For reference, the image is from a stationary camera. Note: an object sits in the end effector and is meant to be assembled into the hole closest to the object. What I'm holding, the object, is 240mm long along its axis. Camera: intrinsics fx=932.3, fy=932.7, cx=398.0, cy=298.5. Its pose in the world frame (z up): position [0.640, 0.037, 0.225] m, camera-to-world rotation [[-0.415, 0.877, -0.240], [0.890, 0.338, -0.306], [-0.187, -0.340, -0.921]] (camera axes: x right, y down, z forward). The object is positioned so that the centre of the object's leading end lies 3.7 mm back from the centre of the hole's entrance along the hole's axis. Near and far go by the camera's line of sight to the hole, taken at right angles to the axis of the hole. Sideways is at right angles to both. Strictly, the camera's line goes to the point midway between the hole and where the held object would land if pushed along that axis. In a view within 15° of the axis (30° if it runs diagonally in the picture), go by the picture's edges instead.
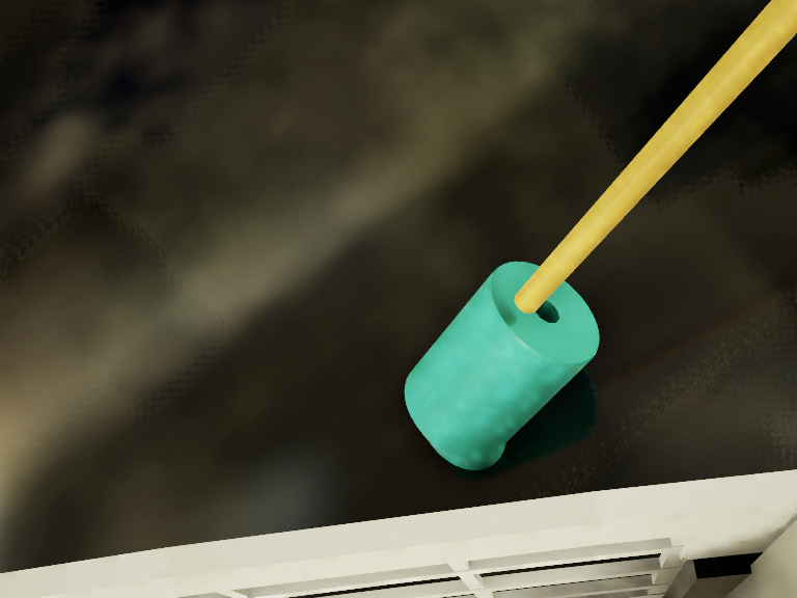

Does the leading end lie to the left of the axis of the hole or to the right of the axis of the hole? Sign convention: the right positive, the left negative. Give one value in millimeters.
-3.7
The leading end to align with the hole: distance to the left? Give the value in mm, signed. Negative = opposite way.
-3.7
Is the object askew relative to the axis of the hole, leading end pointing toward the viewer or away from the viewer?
Toward
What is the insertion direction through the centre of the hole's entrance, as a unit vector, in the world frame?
[0.58, -0.40, -0.71]
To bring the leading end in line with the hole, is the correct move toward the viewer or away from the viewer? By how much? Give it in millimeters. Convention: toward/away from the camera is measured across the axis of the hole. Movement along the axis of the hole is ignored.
Away, 9.4 mm
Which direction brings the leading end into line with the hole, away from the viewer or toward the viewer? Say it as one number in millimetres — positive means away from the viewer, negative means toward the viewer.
9.4
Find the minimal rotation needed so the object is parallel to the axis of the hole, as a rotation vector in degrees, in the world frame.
[4, 10, -3]
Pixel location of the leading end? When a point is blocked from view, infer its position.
(522, 306)
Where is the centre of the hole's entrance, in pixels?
(546, 310)
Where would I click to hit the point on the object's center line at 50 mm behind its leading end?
(722, 84)
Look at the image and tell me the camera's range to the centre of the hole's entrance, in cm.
17.8 cm
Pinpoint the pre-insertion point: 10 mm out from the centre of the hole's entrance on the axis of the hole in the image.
(576, 277)
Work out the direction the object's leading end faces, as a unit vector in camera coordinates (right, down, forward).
[-0.55, 0.68, 0.49]
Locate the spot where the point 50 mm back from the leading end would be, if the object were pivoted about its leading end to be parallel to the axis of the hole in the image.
(710, 94)
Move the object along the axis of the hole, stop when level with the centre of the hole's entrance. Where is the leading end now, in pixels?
(511, 318)
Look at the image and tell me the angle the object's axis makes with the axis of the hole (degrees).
11°
